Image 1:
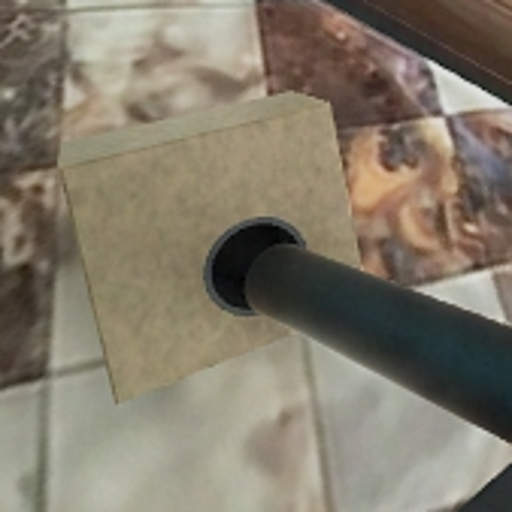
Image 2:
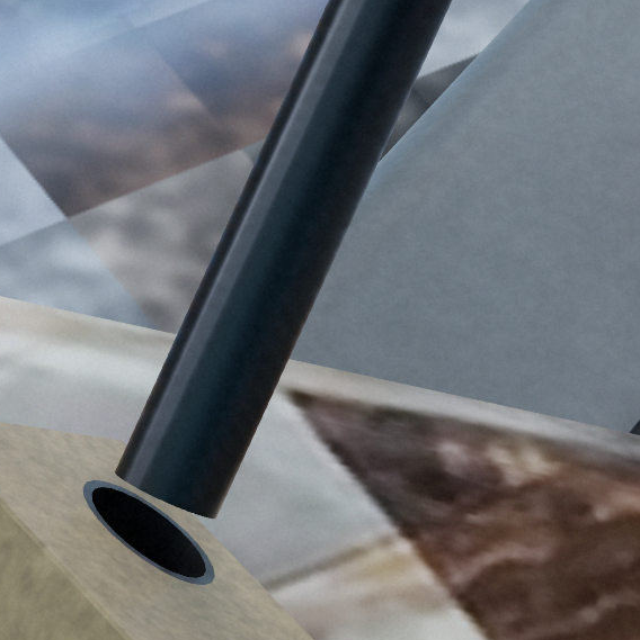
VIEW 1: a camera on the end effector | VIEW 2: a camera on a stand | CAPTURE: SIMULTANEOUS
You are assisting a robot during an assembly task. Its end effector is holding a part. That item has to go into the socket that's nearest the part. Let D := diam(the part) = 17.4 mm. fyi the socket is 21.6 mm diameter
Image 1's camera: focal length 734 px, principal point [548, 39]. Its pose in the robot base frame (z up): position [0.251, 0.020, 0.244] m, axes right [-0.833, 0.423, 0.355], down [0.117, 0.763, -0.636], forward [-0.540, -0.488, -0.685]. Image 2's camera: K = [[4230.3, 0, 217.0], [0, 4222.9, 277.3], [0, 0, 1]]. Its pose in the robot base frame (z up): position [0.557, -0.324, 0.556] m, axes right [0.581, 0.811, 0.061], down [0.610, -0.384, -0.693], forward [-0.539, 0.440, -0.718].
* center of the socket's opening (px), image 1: [257, 266]
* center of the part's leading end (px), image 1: [278, 278]
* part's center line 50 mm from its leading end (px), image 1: [404, 335]
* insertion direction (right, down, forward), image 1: [-0.55, -0.02, 0.84]
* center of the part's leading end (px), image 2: [165, 494]
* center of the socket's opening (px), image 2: [149, 532]
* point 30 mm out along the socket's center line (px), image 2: [260, 384]
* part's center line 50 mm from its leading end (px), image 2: [297, 204]
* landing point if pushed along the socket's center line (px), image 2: [146, 520]
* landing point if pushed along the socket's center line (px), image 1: [273, 272]
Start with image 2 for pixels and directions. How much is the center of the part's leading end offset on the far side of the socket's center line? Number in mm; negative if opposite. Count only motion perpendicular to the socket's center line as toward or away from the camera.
4
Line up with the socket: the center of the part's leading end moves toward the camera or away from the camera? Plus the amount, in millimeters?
toward, 4 mm
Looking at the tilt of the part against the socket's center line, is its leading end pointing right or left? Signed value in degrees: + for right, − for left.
12
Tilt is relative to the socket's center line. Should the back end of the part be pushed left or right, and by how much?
Right, 12°
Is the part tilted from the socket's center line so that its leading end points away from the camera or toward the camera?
toward
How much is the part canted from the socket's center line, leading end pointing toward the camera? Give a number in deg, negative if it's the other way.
11
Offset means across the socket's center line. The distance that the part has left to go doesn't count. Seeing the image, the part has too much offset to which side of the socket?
The left
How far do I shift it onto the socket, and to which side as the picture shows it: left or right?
1 mm to the right
